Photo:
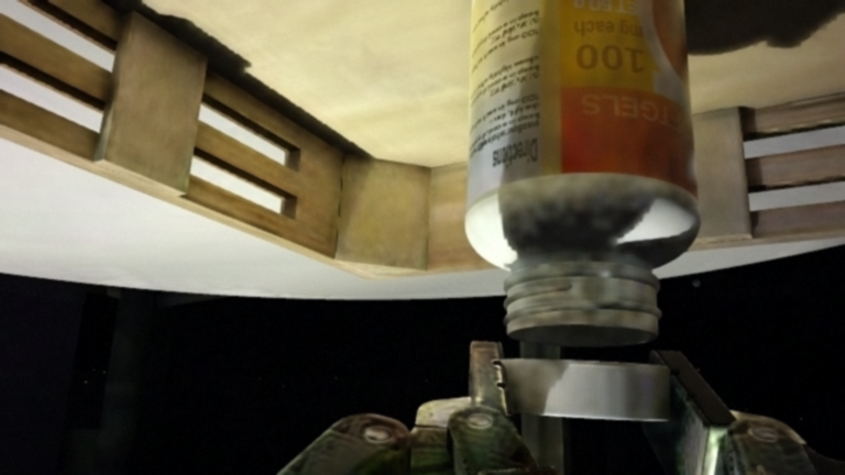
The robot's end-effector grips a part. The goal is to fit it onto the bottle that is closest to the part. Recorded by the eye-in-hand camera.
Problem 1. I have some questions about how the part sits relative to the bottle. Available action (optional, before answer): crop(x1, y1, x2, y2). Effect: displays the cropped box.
crop(440, 155, 760, 475)
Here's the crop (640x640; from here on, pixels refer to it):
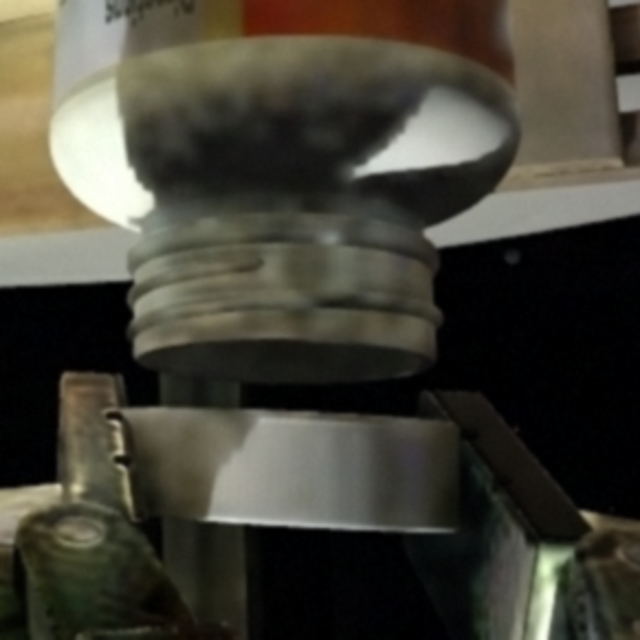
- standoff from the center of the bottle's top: 6.4 mm
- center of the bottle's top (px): x=281, y=363
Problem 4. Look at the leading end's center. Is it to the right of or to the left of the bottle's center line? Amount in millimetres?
left, 0.5 mm
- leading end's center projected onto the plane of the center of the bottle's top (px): x=277, y=363
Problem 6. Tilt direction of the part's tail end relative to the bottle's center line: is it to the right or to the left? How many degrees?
left, 1.2°
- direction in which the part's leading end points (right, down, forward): [0.05, -0.98, 0.21]
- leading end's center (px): x=278, y=418
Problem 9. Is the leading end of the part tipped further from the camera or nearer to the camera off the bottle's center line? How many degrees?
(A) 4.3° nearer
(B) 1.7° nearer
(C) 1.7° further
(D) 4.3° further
A
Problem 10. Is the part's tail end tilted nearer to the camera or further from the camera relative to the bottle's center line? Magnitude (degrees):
further, 4.3°
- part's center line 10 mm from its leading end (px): x=278, y=506
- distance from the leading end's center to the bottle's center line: 0.5 mm
